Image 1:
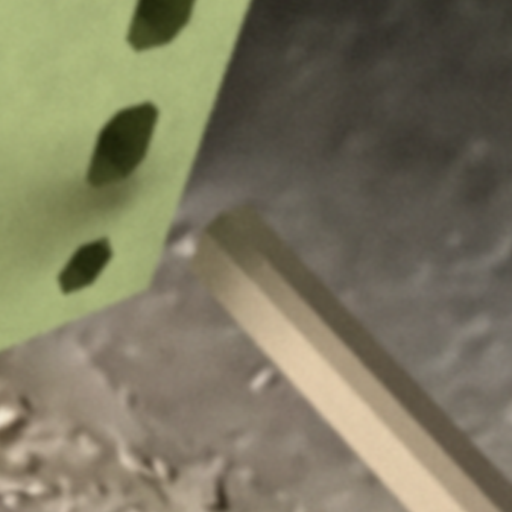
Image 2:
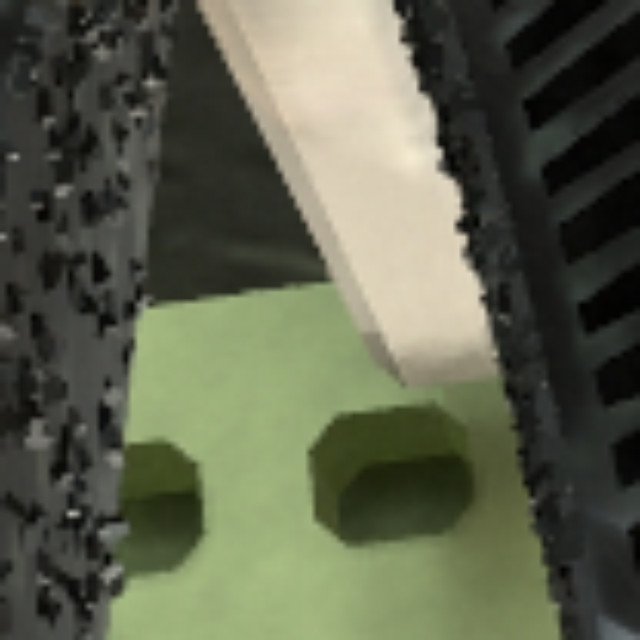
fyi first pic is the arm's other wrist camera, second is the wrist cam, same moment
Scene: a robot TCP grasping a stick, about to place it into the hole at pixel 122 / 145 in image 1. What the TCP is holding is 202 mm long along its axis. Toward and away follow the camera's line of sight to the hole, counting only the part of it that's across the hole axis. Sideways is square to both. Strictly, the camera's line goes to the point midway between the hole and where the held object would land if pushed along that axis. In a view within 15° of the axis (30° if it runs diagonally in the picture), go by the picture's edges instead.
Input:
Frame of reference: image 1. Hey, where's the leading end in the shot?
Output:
(221, 240)
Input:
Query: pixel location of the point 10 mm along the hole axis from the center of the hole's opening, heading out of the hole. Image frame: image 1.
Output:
(180, 198)
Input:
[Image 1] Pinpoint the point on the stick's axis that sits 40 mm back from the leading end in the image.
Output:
(439, 475)
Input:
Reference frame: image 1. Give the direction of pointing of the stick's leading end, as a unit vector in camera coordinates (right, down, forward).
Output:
[-0.65, -0.72, 0.24]
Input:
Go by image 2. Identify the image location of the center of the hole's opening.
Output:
(391, 473)
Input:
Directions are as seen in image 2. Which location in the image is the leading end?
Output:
(446, 320)
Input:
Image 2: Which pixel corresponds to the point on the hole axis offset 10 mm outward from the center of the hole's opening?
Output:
(372, 437)
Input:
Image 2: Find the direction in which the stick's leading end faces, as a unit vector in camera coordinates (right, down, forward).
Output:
[0.05, 0.28, 0.96]
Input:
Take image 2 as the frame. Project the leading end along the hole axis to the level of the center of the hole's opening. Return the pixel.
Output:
(468, 373)
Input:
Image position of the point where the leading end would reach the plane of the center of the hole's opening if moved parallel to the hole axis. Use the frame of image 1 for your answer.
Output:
(148, 172)
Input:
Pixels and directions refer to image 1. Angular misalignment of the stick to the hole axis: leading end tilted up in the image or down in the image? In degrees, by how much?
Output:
up, 4 degrees
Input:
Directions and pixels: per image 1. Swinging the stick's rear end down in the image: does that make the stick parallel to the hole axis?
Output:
no
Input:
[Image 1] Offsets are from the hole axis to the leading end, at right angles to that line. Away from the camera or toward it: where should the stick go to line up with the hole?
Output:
Toward it
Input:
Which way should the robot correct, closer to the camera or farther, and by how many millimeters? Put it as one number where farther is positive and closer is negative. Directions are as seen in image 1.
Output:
-8.9 mm
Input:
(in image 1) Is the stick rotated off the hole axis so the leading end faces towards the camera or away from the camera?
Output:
away
